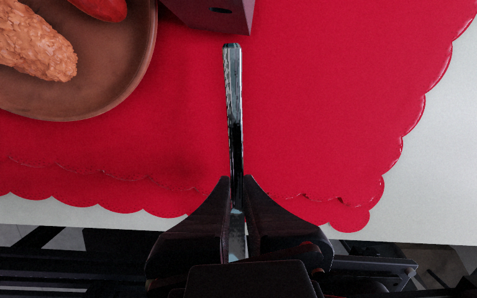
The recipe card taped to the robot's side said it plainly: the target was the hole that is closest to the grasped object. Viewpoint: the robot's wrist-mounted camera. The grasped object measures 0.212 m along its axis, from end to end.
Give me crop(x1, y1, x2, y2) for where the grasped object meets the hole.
crop(160, 0, 300, 140)
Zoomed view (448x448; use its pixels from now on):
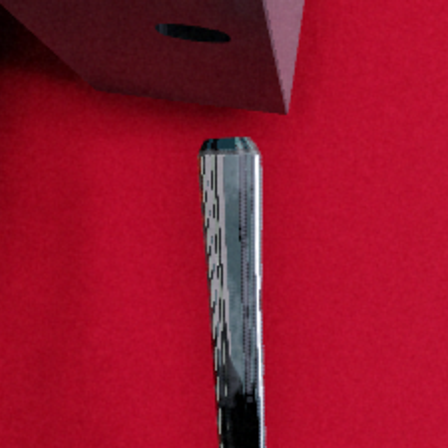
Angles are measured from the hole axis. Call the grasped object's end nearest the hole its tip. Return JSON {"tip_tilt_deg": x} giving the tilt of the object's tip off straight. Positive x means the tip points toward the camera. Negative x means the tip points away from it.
{"tip_tilt_deg": 3}
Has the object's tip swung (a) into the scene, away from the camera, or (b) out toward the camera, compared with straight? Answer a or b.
b
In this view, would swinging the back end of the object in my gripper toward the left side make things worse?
No
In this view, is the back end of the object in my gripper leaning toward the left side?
No
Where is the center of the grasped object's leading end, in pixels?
(228, 139)
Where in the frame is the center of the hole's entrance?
(192, 33)
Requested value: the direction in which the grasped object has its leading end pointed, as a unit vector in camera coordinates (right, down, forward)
[-0.02, -0.92, -0.39]
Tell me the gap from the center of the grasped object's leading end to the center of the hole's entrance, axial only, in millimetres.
12.5
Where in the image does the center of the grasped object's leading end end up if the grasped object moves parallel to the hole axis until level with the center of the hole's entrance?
(238, 47)
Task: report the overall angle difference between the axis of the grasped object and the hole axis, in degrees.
10
